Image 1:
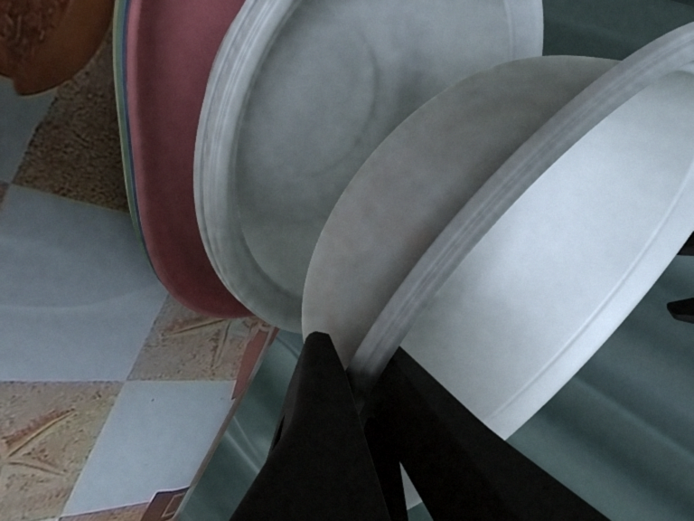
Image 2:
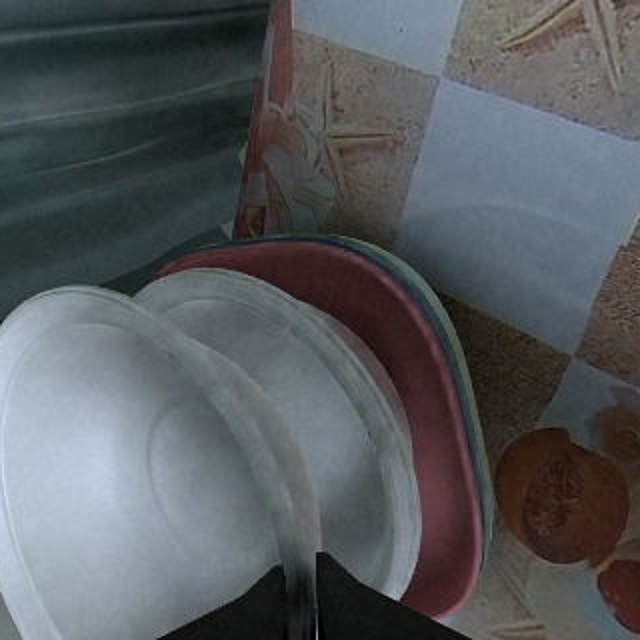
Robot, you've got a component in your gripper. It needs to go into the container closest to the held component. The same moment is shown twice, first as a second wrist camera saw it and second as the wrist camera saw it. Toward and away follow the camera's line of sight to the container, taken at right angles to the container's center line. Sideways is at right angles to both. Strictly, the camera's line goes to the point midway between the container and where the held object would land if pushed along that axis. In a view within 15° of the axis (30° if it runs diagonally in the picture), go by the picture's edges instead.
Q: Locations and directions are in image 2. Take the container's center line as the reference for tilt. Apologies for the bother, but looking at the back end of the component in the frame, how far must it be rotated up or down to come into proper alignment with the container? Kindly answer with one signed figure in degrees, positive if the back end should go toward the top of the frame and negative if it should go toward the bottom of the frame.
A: -6°
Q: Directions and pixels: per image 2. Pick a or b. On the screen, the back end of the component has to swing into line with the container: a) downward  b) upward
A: a
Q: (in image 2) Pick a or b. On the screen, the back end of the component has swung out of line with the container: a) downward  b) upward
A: b
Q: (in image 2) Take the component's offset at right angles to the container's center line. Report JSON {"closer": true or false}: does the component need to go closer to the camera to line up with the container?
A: {"closer": false}
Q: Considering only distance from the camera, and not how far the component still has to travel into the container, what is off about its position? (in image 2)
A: It is too close to the camera
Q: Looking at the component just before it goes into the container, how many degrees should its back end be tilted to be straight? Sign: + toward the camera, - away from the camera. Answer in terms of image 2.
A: -5°
